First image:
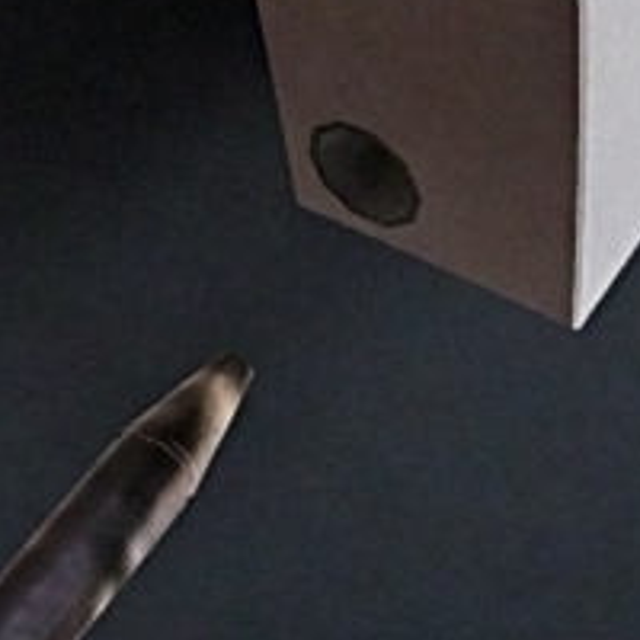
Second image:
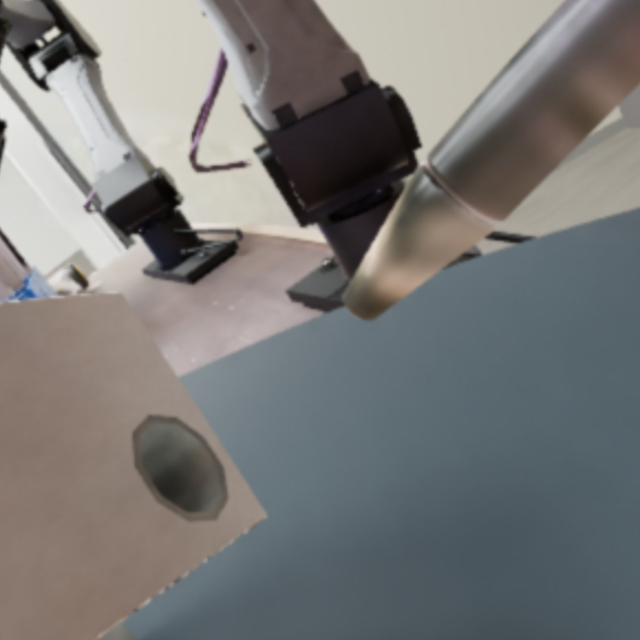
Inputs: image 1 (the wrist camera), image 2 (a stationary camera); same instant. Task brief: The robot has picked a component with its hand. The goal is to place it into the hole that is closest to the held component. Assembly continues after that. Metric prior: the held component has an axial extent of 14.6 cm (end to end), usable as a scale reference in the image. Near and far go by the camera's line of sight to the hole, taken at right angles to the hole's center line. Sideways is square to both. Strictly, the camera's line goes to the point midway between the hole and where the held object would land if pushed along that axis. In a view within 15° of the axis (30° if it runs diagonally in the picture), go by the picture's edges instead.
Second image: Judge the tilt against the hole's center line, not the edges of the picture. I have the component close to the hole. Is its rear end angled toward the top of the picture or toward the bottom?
Top
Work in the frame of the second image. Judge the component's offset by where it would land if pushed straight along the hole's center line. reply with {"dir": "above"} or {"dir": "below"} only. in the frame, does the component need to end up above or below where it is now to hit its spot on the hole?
{"dir": "below"}
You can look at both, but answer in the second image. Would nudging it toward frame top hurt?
Yes
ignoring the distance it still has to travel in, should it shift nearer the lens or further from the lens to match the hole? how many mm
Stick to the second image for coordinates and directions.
nearer the lens, 2.2 mm
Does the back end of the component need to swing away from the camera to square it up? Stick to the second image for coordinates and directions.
Yes
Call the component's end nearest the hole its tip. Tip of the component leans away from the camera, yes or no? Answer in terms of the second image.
Yes
